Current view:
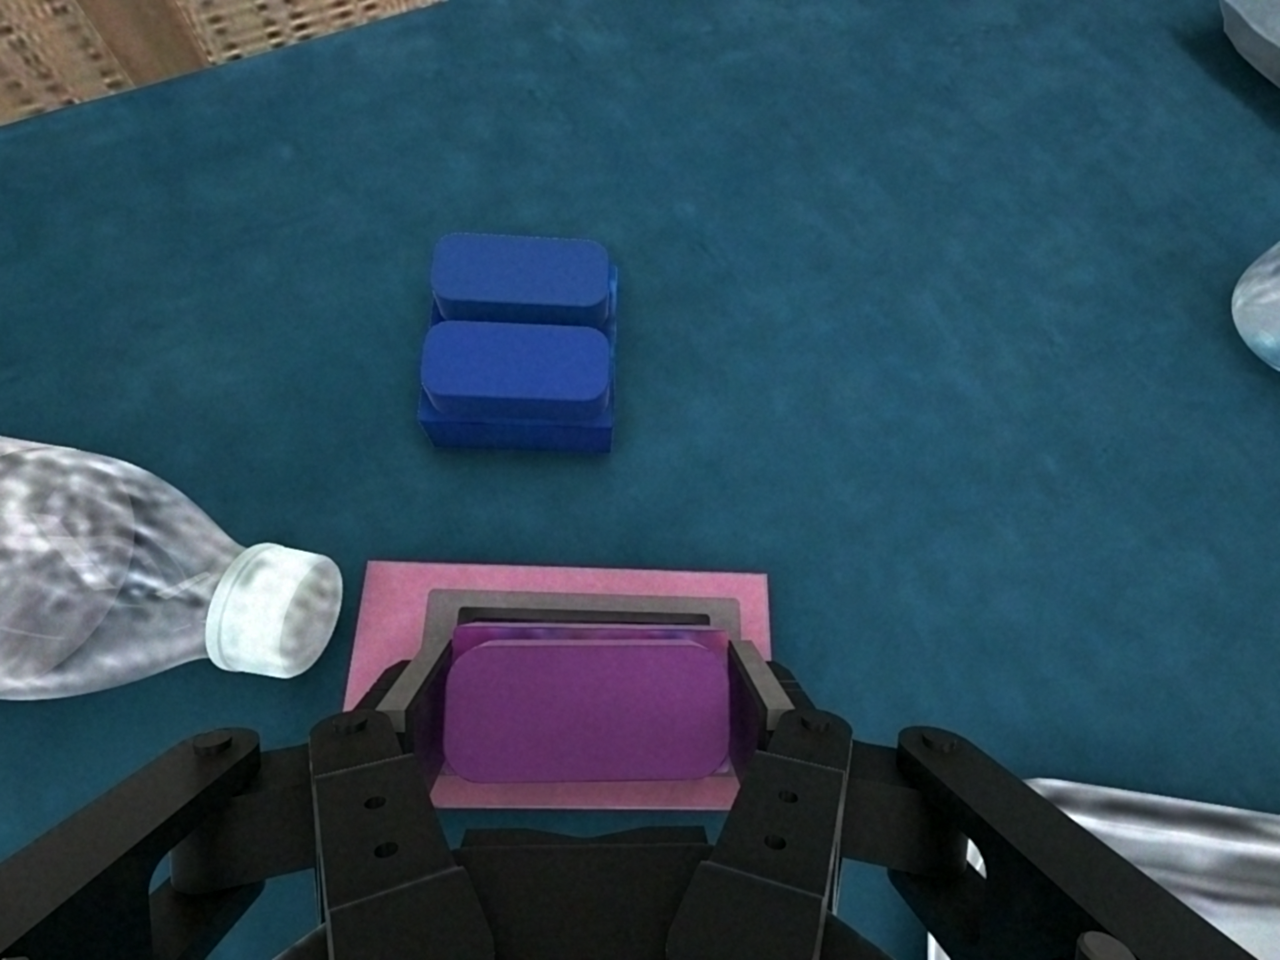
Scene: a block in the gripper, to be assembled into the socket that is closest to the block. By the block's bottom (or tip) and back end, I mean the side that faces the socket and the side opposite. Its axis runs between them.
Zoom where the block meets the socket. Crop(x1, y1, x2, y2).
crop(250, 360, 850, 960)
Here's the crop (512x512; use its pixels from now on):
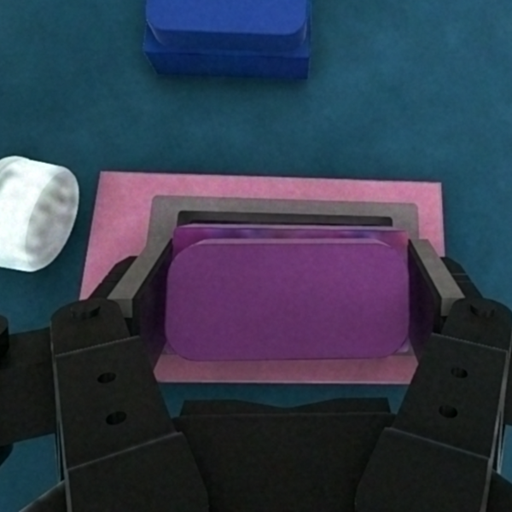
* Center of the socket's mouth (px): [283, 273]
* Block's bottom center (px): [292, 278]
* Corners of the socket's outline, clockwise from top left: [178, 210], [392, 216], [394, 340], [163, 337]
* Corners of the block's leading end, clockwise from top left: [189, 223], [395, 226], [395, 333], [182, 333]
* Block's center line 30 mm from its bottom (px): [292, 296]
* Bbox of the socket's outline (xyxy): [163, 210, 394, 340]
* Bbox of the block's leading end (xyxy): [182, 223, 395, 333]
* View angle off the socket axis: 2 deg
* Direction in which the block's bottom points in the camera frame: [-0.07, 0.18, 0.98]
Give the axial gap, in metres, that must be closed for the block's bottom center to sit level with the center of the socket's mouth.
Can't tell exactly from nearly end-on: about 0.000 to 0.018 m. A look from the side would help.
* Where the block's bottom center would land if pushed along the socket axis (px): [292, 279]
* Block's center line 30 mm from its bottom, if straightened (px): [293, 274]
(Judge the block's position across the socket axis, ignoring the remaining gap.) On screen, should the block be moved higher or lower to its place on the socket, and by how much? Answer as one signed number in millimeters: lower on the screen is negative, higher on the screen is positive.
+1 mm
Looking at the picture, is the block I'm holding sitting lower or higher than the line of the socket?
lower
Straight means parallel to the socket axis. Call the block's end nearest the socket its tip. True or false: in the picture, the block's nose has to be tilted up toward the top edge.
False
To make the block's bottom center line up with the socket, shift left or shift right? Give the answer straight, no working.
Left
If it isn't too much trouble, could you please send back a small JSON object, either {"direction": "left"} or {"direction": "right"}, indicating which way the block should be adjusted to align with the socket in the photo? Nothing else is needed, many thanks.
{"direction": "left"}
